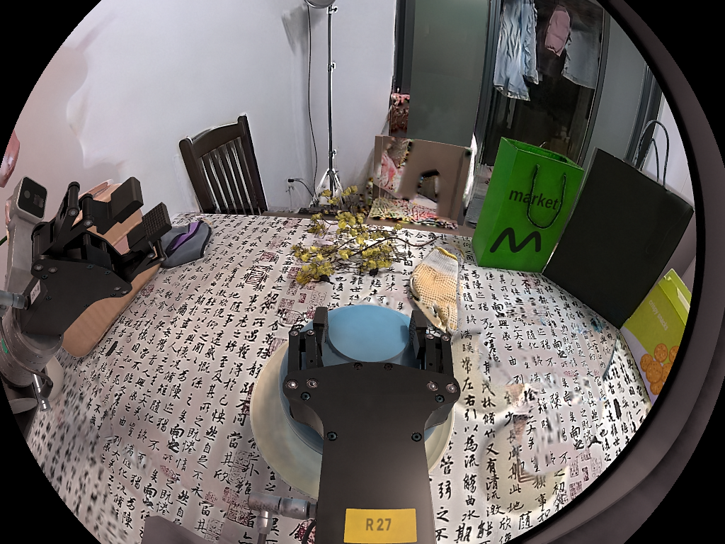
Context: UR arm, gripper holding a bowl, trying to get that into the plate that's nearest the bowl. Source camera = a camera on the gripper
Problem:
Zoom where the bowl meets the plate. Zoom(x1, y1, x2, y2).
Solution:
zoom(220, 104, 660, 544)
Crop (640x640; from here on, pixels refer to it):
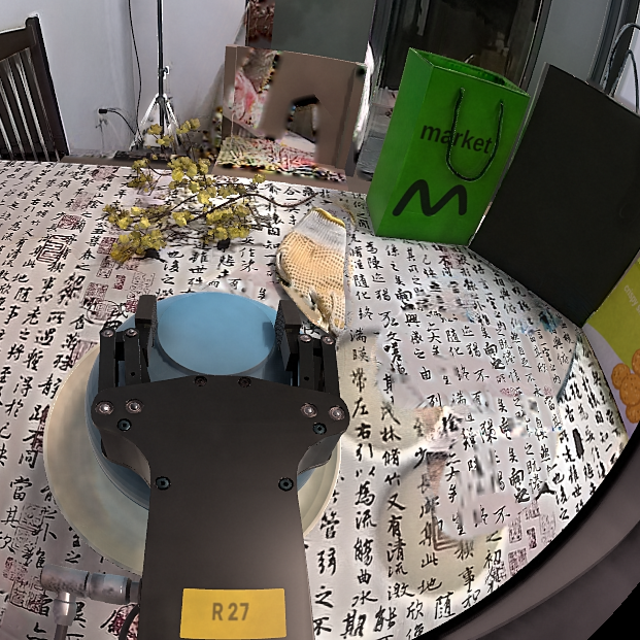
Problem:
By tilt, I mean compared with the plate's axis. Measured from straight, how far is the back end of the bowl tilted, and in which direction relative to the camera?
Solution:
10°, away from the camera
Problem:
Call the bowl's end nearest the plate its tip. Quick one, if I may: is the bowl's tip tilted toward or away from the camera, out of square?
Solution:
Toward
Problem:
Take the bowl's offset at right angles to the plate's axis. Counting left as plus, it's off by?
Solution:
-10.6 mm
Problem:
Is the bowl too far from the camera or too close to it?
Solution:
Too far from the camera, by 8.6 mm.
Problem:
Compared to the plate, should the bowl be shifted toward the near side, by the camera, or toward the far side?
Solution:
Toward the near side, 8.6 mm.
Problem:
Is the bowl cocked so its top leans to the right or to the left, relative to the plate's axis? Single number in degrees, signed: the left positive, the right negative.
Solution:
-1
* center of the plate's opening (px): x=191, y=432
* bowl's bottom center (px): x=208, y=411
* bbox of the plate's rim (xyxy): [47, 316, 336, 579]
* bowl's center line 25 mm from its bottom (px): x=210, y=388
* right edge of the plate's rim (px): x=335, y=428
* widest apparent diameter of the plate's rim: 289 px
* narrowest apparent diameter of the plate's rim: 261 px
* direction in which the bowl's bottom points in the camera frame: [-0.05, 0.85, 0.52]
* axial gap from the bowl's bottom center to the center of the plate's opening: 17.1 mm
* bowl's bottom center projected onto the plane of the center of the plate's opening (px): x=207, y=421
